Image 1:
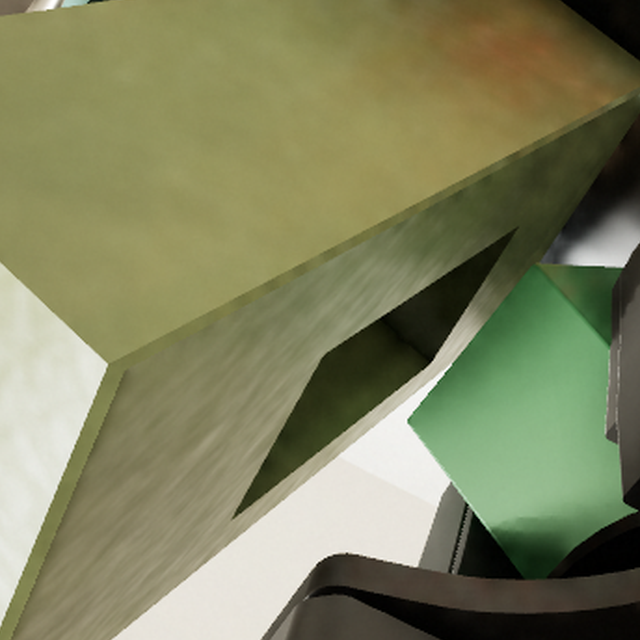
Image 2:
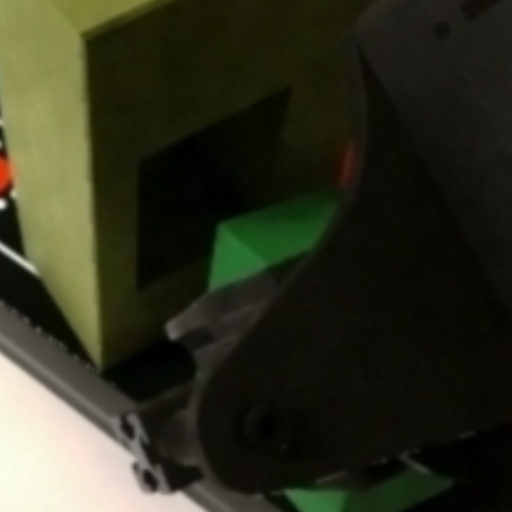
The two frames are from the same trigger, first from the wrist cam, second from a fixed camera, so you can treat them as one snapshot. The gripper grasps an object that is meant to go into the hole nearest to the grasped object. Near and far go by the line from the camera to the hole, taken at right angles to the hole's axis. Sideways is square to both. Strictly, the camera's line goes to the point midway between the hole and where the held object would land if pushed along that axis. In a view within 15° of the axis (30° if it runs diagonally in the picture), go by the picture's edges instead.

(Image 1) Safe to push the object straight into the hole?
No. Swing the object's tail end 8.9° toward the top of the picture and 13.2° further from the camera, pivoting on its leading end. Roll it 14.0° anticlockwise, as seen from its tail end. Shift the object 15.4 mm toward the bottom of the picture and 11.1 mm nearer to the camera. Then push it straight in.
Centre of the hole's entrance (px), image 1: (387, 360)
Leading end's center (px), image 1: (551, 336)
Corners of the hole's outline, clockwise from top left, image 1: (323, 354), (520, 225), (430, 364), (229, 522)
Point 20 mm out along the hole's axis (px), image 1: (513, 471)
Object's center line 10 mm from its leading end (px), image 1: (600, 392)
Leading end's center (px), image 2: (263, 290)
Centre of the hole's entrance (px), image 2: (207, 197)
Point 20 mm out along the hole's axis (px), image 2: (281, 286)
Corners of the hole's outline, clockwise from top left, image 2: (138, 161), (293, 83), (261, 226), (136, 292)
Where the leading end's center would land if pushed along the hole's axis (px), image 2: (223, 241)
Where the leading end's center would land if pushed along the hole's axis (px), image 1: (482, 278)
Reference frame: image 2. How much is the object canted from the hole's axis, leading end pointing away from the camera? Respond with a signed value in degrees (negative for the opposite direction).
14.1
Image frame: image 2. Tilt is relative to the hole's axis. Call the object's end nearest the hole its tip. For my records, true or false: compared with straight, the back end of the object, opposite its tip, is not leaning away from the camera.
True
